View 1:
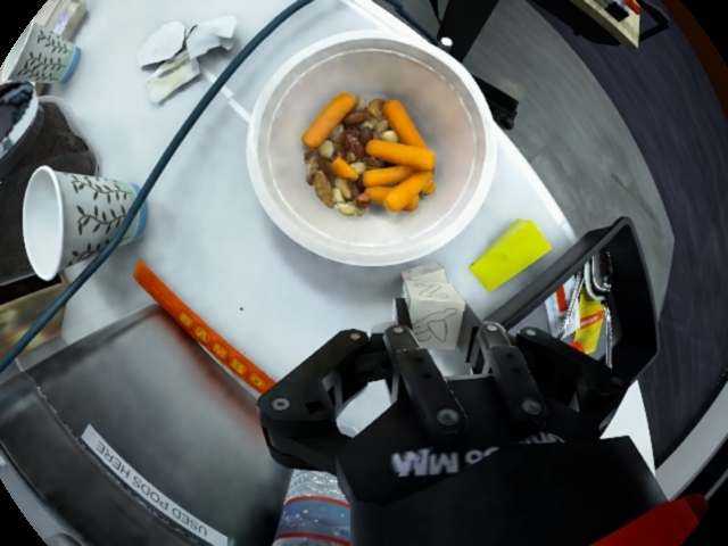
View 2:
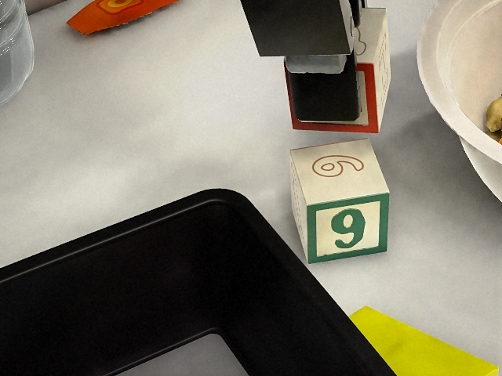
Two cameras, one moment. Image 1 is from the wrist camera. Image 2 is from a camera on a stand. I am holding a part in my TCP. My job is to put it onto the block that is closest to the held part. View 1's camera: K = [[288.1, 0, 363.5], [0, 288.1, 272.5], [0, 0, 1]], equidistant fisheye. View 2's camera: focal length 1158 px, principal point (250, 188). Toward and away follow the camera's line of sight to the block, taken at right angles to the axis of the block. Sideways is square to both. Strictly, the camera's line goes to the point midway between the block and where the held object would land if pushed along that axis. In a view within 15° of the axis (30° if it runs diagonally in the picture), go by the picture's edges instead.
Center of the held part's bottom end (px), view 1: (424, 304)
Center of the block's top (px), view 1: (429, 294)
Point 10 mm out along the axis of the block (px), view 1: (432, 298)
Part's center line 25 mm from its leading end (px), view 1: (432, 322)
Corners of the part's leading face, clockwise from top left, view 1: (403, 280), (452, 283), (444, 326), (398, 324)
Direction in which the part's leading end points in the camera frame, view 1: [0.02, -0.30, 0.95]
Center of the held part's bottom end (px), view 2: (342, 103)
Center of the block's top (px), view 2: (338, 170)
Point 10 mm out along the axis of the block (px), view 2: (338, 149)
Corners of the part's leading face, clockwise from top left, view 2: (308, 74), (391, 77), (379, 133), (292, 130)
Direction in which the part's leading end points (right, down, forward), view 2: [0.13, 0.72, 0.68]
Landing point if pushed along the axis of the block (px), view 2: (342, 156)
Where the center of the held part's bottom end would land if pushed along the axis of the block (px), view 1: (419, 293)

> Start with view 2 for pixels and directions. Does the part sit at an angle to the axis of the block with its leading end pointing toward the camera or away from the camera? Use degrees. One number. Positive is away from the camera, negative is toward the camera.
0.8

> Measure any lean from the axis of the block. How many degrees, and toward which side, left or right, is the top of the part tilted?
4.6 degrees, left

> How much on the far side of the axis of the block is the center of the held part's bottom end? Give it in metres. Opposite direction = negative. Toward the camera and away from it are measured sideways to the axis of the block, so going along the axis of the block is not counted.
0.007

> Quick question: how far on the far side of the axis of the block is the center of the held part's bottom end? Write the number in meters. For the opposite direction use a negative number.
0.007

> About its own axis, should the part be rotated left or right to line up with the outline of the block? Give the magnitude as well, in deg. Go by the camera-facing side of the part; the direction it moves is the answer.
Right, 22.5°

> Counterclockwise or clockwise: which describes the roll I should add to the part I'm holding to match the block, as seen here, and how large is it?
Counterclockwise, 22.5°.
